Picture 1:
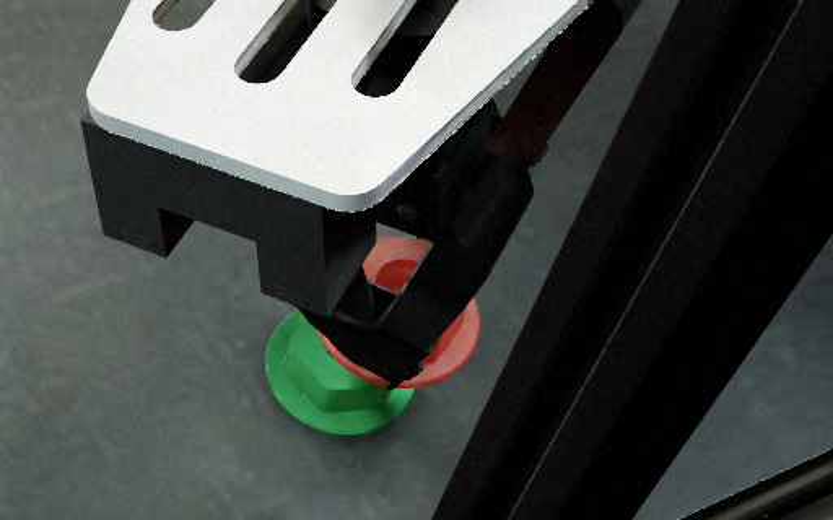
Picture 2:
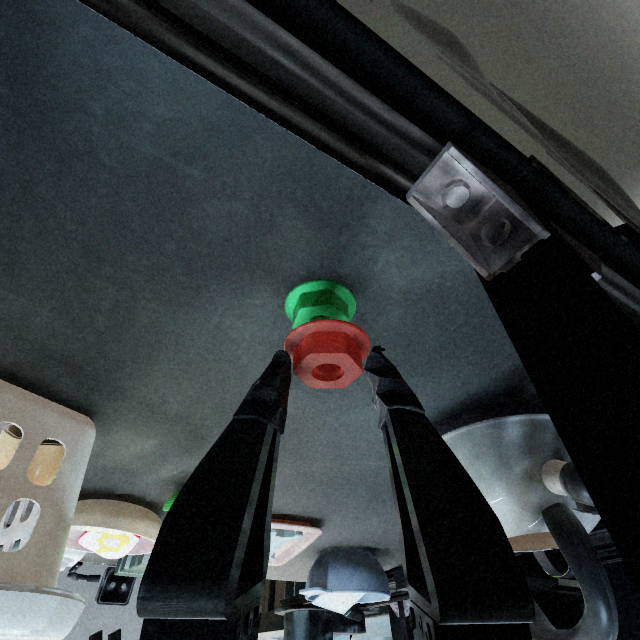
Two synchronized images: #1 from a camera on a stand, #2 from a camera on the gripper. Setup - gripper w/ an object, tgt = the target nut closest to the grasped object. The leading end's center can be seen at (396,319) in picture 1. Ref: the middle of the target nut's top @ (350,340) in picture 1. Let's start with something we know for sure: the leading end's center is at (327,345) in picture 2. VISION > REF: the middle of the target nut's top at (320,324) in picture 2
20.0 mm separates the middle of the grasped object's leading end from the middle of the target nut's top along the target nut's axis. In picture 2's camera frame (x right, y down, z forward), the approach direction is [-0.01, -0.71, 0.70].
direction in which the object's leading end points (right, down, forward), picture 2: [-0.01, -0.75, 0.66]
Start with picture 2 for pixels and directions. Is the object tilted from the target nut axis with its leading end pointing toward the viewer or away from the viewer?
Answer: toward
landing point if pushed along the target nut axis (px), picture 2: (325,311)
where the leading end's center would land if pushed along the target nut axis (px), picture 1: (379,368)
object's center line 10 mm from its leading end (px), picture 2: (327,366)
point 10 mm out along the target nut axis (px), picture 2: (321,341)
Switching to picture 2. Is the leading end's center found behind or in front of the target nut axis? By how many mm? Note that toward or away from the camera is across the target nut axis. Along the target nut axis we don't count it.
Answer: in front, 8.7 mm
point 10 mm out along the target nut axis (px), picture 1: (358,316)
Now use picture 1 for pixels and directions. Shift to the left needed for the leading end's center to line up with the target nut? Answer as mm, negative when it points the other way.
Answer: +7.9
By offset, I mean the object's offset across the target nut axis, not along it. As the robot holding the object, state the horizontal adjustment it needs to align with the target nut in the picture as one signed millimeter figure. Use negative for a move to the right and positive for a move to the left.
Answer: +7.9 mm
